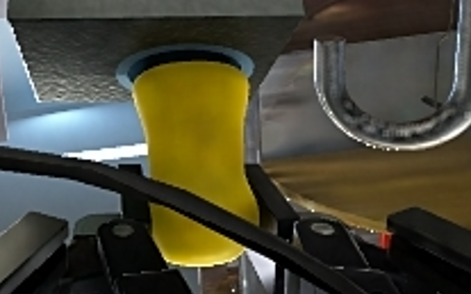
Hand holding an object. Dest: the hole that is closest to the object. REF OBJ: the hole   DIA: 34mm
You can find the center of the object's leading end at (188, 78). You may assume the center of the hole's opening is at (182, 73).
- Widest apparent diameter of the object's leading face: 113 px
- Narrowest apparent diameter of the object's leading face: 35 px
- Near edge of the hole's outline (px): (181, 49)
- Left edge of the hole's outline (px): (127, 77)
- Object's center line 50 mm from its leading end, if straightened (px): (200, 257)
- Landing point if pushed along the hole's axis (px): (187, 68)

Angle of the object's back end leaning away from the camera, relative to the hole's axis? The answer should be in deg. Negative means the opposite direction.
4

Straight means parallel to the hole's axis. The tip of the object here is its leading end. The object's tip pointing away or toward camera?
toward

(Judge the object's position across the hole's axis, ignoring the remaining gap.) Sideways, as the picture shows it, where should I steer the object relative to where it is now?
Further left

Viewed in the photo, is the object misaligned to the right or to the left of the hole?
Right

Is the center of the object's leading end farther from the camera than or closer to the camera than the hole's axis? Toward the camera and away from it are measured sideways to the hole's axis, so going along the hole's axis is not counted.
Closer
